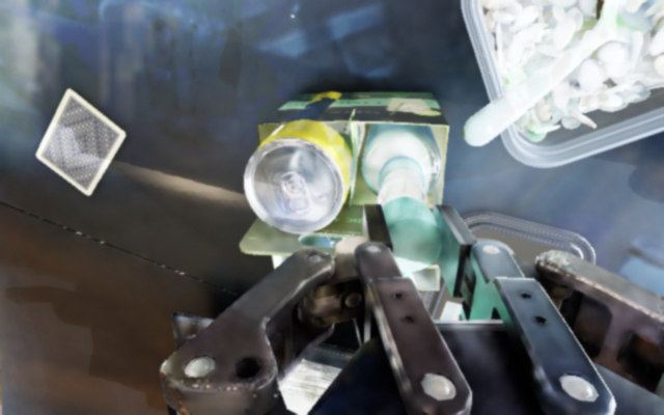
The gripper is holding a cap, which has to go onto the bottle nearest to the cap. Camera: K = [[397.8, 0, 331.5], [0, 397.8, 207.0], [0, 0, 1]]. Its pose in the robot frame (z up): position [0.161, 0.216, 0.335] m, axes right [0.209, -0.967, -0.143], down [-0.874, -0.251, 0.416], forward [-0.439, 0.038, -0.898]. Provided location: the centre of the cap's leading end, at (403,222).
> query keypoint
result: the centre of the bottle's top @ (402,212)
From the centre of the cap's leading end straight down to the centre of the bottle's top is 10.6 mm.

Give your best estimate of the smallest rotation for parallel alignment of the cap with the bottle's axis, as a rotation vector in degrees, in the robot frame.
[-8, -2, 0]
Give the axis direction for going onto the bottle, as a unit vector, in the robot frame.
[0.00, 0.00, -1.00]
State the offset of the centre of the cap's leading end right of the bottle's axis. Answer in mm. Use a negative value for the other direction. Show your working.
Leading end at (403,222), bottle at (402,212)
Gap along the axis ≈ 10.6 mm
Pushed straight on, it lands at (402,212)
Its miss has a component of 0.1 px left
Scale that way ≈ 2.17 px/mm
Offset = 0.1 / 2.17 = 0.0 mm
=> 0.0
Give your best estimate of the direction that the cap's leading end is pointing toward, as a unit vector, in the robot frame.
[-0.04, 0.14, -0.99]
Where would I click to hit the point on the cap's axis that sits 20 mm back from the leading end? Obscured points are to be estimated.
(411,245)
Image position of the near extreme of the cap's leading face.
(402,196)
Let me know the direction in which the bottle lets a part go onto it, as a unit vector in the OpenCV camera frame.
[0.14, -0.42, 0.90]
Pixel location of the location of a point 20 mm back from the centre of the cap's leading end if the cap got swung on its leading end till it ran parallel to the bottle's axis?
(403,245)
